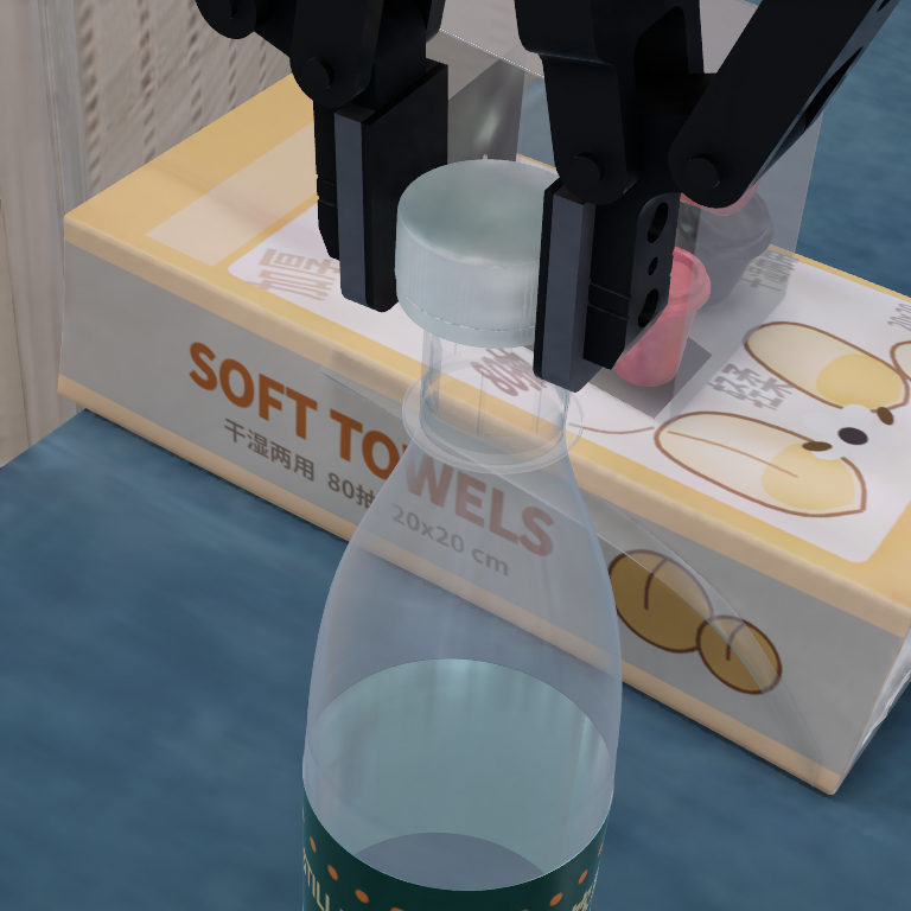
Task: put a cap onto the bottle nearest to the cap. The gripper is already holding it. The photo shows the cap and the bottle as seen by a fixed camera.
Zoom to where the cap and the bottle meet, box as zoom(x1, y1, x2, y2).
zoom(330, 70, 700, 440)
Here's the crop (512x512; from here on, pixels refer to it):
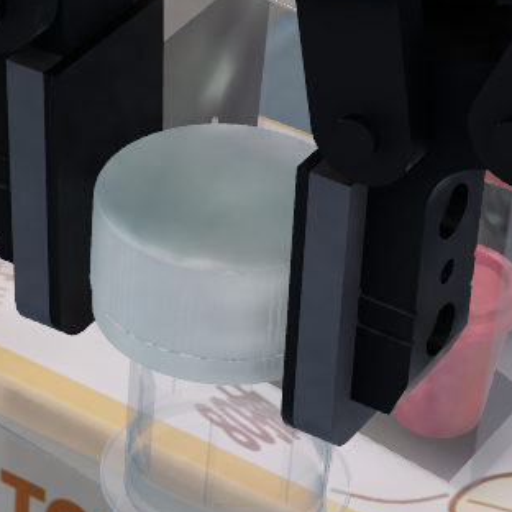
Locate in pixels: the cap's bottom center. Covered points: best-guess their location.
(221, 309)
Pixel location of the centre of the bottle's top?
(236, 358)
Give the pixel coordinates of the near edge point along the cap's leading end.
(214, 386)
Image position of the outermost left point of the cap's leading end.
(92, 299)
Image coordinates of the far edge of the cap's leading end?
(228, 238)
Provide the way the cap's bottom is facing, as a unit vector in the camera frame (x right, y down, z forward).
[-0.05, 0.77, 0.63]
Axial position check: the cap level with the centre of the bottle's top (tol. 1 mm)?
No
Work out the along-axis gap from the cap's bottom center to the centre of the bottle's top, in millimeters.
7.2 mm
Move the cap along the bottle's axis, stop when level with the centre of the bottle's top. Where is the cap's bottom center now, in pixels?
(217, 359)
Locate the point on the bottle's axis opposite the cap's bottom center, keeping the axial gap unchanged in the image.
(241, 308)
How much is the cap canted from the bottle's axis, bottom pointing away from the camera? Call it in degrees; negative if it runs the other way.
1
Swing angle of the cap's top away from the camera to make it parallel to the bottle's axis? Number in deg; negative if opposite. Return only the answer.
1
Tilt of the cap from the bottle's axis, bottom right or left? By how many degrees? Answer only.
Right, 1°
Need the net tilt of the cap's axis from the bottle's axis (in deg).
1°
